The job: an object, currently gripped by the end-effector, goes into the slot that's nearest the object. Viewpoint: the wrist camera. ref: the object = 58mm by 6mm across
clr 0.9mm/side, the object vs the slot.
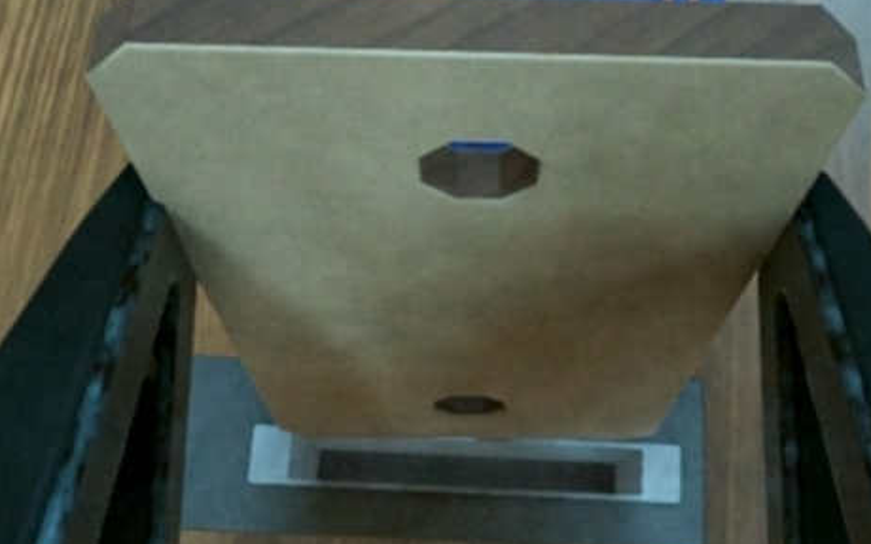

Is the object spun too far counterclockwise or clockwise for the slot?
Counterclockwise
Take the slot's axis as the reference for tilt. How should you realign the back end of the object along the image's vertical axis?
Tilt it down
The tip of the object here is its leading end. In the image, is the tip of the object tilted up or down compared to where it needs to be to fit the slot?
down
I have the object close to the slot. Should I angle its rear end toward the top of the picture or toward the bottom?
Bottom
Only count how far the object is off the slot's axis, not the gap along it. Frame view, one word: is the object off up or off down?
up
